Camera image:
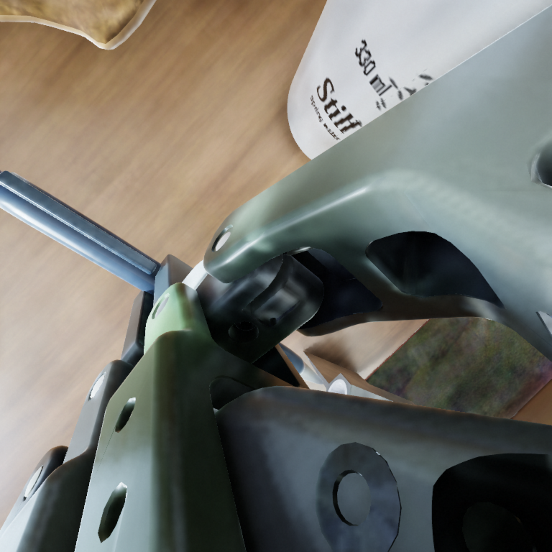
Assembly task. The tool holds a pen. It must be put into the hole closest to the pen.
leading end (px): (322, 383)
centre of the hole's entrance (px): (335, 397)
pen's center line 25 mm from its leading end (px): (281, 358)
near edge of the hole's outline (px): (343, 401)
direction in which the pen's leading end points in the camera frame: [0.73, 0.55, 0.41]
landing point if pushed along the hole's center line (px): (334, 387)
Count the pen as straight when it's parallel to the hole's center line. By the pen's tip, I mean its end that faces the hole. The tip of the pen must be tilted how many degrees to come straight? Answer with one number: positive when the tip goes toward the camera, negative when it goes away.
+15°
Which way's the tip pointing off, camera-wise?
Away from the camera.
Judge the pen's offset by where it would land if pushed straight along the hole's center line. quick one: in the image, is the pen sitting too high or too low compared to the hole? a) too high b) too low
a
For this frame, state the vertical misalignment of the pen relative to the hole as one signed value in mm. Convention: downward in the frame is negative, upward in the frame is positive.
+3.7 mm
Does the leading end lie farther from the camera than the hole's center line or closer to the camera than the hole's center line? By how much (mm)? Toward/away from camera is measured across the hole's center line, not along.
3.4 mm farther
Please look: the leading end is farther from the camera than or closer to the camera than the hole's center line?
farther
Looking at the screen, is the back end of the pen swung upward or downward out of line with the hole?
upward
